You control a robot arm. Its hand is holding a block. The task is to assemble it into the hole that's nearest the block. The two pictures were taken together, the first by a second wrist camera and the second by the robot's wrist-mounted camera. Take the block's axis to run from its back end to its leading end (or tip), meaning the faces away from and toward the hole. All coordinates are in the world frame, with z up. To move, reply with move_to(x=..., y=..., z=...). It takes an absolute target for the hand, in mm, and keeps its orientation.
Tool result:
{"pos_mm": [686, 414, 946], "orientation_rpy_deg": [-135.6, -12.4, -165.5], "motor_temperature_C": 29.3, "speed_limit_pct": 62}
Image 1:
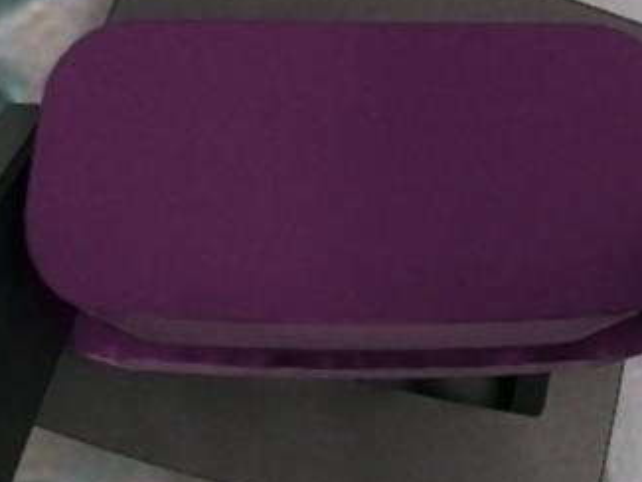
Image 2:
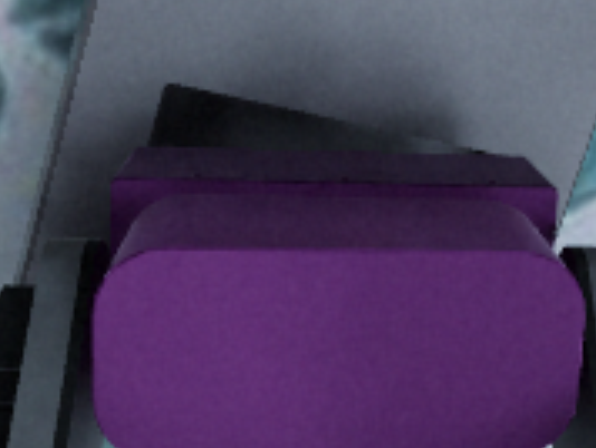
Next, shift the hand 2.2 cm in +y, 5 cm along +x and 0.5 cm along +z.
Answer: move_to(x=736, y=436, z=951)
